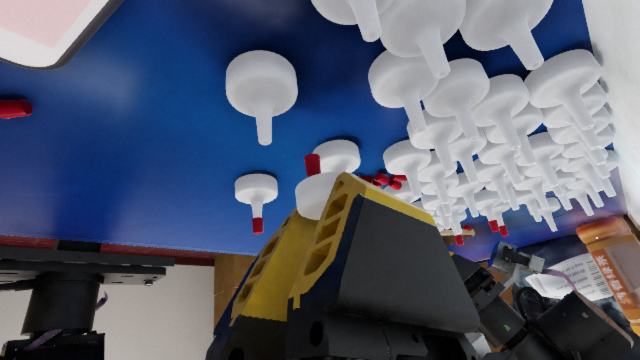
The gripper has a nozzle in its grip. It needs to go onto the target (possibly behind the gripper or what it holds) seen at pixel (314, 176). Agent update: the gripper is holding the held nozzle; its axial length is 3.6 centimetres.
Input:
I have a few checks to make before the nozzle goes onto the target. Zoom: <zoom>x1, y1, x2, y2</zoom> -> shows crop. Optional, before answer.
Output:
<zoom>280, 140, 390, 250</zoom>
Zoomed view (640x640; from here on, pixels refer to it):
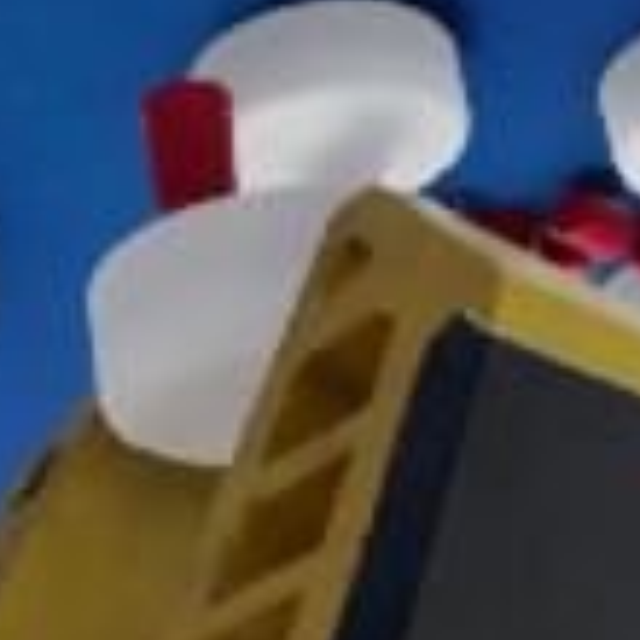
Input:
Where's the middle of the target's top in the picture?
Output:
(199,209)
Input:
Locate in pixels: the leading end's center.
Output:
(280,274)
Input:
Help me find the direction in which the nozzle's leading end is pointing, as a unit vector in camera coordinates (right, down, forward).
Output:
[-0.12, -0.89, 0.44]
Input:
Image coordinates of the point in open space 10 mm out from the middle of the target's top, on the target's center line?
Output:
(213,316)
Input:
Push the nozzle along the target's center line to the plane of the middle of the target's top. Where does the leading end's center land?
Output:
(269,199)
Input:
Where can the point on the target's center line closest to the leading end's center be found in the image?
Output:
(208,285)
